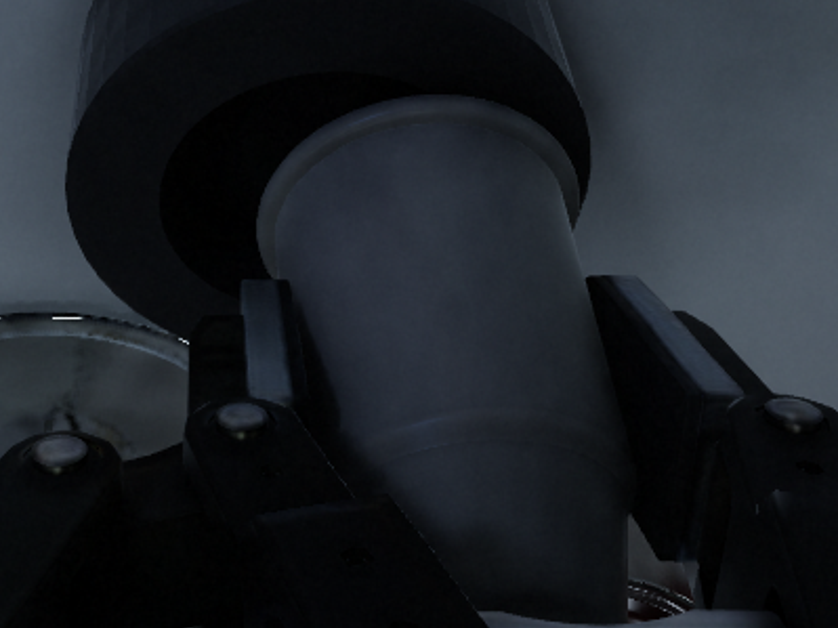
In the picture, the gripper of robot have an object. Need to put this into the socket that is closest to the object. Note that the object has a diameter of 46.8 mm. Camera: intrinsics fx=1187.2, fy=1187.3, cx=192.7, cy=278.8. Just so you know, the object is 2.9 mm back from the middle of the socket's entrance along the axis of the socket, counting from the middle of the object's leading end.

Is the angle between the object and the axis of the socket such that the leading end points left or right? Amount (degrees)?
left, 1°

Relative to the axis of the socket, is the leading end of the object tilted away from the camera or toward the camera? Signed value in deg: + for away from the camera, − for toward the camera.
0
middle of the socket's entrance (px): (324, 204)
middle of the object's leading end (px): (413, 212)
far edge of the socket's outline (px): (342, 311)
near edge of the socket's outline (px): (302, 74)
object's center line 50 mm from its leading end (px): (466, 502)
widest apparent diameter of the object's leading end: 319 px
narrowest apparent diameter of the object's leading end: 222 px
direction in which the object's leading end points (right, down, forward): [0.00, -0.73, 0.68]
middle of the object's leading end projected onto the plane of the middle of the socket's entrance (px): (411, 199)
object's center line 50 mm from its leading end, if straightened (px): (462, 504)
